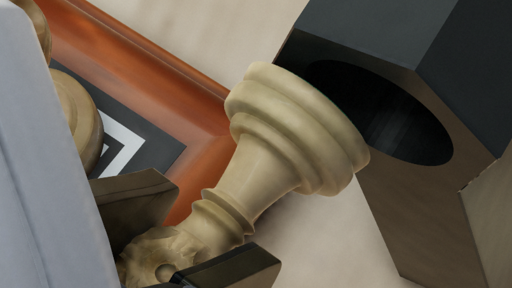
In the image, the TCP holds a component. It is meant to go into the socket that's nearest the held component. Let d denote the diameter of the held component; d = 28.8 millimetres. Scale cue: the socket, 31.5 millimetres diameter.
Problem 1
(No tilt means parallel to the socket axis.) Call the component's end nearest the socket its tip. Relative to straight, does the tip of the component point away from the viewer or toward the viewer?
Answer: toward
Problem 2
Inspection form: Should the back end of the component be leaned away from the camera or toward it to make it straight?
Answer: The back end should be leaned 4° toward the camera.
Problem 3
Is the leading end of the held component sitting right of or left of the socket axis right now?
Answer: left
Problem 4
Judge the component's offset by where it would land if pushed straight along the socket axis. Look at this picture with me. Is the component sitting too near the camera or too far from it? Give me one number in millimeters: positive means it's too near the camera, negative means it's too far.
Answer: -5.6 mm
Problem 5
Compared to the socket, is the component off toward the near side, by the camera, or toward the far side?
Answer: Toward the far side, 5.6 mm.
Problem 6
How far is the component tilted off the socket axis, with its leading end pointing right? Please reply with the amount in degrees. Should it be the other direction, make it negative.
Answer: 7
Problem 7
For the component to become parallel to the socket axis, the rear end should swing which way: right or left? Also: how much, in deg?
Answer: right, 7°
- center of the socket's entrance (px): (377,114)
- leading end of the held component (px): (310,112)
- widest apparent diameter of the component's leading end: 154 px
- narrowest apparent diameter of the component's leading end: 47 px
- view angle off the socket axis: 67°
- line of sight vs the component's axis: 72°
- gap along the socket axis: 4.7 mm
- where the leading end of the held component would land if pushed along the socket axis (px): (322,92)
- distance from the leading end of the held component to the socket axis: 12.1 mm
